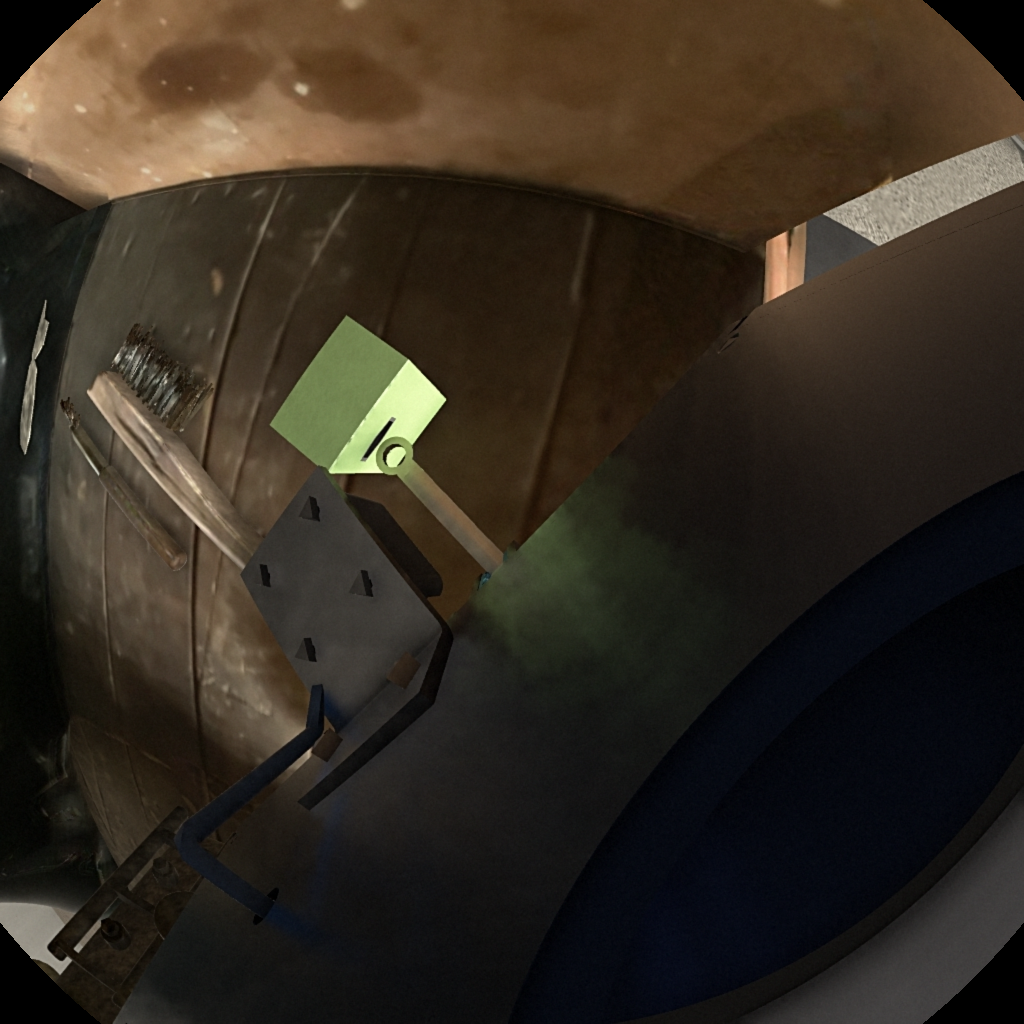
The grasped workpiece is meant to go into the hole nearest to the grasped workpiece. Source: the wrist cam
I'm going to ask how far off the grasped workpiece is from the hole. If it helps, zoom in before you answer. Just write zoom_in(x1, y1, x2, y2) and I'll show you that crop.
zoom_in(330, 370, 530, 570)
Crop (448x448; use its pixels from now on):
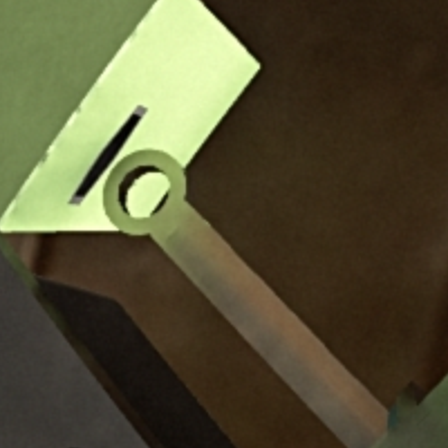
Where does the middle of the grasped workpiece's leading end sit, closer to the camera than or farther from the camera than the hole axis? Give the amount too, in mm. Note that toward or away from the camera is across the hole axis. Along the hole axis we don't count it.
0.4 mm closer
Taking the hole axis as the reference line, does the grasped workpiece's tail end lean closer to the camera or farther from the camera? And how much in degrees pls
15° closer
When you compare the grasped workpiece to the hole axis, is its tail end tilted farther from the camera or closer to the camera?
closer
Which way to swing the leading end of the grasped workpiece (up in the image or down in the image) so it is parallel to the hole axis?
down
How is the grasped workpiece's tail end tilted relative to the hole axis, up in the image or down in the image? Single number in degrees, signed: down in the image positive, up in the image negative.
8
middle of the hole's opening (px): (107, 155)
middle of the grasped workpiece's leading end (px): (121, 166)
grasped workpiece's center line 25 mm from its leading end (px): (202, 254)
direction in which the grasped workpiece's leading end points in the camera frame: [-0.69, -0.69, 0.21]
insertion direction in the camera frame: [-0.79, -0.61, -0.05]
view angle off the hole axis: 74°
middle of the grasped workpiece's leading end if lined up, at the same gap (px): (121, 166)
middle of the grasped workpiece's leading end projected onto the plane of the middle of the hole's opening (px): (107, 155)
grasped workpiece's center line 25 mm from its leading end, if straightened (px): (223, 245)
